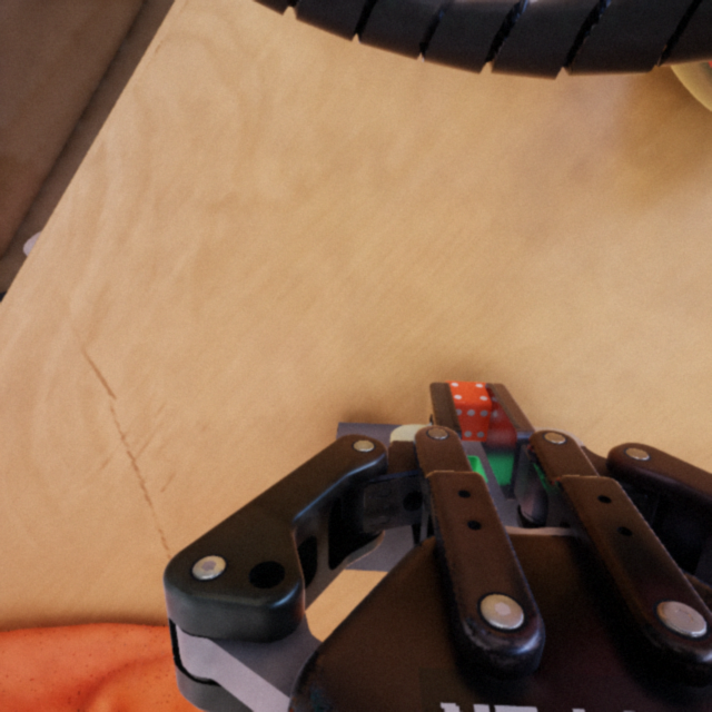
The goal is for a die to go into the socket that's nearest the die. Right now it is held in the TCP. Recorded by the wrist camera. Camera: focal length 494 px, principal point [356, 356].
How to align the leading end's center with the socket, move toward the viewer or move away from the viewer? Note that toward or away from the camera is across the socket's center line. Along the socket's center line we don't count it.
toward
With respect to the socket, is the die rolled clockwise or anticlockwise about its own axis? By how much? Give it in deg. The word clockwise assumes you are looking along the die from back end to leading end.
clockwise, 1°
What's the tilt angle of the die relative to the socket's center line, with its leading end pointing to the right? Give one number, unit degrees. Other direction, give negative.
-1
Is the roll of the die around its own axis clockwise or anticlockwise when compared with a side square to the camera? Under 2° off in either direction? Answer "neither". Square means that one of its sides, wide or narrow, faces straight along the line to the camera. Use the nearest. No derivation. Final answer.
anticlockwise
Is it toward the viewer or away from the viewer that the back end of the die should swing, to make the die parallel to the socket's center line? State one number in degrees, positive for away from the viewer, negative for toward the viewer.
7
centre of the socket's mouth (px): [458, 468]
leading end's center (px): [463, 429]
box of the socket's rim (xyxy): [432, 455, 486, 482]
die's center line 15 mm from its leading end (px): [468, 392]
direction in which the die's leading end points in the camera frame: [-0.02, 0.90, 0.44]
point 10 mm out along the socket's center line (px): [460, 442]
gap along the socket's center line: 1.26 cm
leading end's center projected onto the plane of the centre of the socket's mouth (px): [459, 461]
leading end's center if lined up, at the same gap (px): [461, 435]
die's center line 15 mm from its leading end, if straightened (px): [468, 389]
